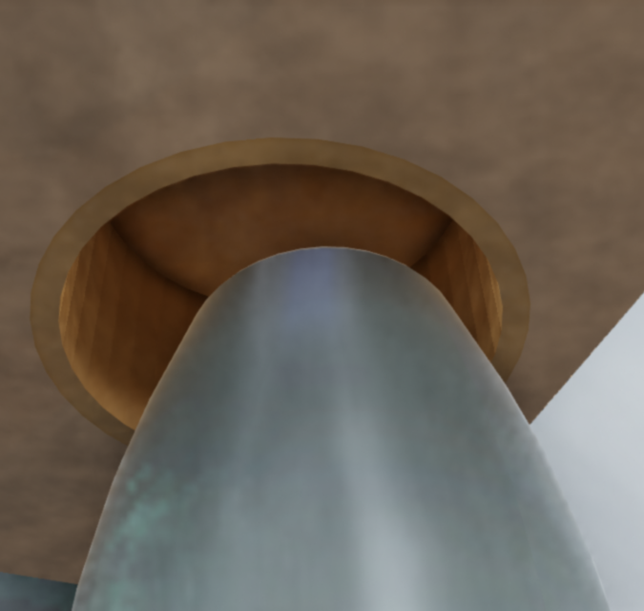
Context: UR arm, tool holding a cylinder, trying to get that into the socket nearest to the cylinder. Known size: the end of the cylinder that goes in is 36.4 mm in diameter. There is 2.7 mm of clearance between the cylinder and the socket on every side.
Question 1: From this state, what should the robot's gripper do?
Tilt the cylinder's back end 4° farther from the camera, pivoting on its leading end. Move the cylinder 3.9 mm left. Then push it straight in.
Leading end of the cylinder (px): (323, 342)
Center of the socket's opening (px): (282, 338)
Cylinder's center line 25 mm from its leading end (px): (335, 568)
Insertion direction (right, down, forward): [-0.04, -0.72, 0.70]
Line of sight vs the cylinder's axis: 44°
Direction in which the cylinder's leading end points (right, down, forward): [-0.04, -0.66, 0.75]
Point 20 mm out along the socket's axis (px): (283, 518)
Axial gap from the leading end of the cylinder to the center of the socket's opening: 1.1 mm
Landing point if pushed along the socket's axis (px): (323, 333)
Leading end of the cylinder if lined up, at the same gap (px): (282, 347)
